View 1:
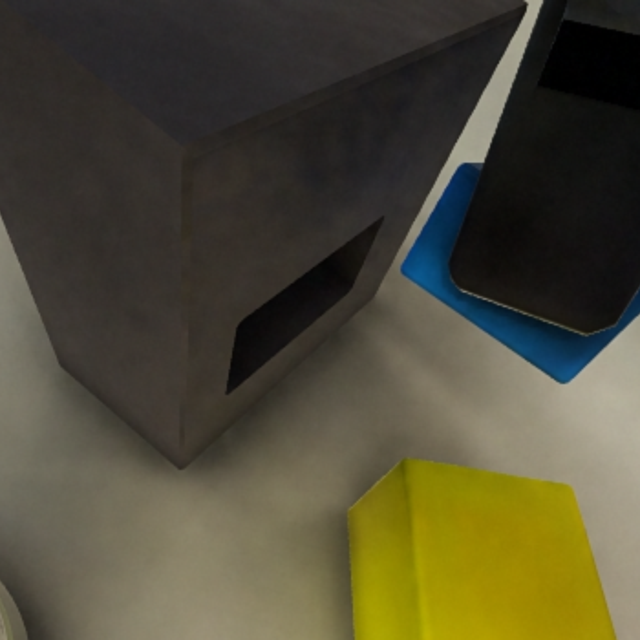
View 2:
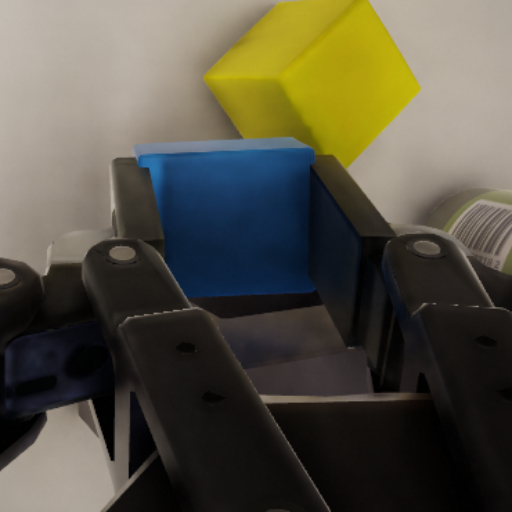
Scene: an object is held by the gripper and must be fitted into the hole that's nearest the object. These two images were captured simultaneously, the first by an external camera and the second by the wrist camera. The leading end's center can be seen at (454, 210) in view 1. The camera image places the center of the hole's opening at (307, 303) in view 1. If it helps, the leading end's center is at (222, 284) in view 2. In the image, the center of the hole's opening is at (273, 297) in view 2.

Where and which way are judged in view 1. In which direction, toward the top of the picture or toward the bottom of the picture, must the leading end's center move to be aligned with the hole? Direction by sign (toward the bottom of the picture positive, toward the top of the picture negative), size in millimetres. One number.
26.0

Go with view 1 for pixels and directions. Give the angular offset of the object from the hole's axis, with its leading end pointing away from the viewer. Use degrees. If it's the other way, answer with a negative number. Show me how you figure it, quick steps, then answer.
If it were straight, the object would be seen about 81° from end-on
It's seen about 81° from end-on
Its back end leans 81 - 81 = 0°
Final answer: 0

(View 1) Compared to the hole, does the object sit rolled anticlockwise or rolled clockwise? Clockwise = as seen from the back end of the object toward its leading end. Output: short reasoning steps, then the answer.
Across its leading end, its midline runs from (427, 254) to (484, 159)
Matched to the hole, that would run from (432, 249) to (479, 162)
So it's rolled about 19° clockwise
Final answer: Clockwise

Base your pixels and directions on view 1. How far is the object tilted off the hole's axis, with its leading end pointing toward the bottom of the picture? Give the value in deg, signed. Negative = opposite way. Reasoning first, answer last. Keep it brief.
Leading end at (454, 210)
10 mm back along its center line: (504, 243)
If it were straight, that would be at (501, 247)
The difference has a component of 4.5 px toward the top of the picture
At about 6.93 px/mm, that's 4.5 / 6.93 = 0.6 mm
Its back end leans asin(0.6 / 10) = 3° that way, so its leading end points toward the bottom of the picture
Final answer: 3

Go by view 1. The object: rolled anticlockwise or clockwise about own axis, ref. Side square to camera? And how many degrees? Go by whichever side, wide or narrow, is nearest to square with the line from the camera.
Anticlockwise, 10°

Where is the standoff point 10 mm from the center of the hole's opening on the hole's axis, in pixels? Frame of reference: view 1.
(351, 340)

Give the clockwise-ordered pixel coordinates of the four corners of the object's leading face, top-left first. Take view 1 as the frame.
(460, 158), (501, 159), (450, 241), (395, 273)

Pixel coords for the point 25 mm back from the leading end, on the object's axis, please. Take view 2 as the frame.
(219, 166)

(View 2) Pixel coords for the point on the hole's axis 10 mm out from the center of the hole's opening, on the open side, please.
(272, 256)

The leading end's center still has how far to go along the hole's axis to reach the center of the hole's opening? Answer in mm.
9.4 mm

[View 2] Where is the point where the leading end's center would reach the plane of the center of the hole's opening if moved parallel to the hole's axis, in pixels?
(223, 329)

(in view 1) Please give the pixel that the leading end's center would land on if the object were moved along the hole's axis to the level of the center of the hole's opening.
(410, 175)
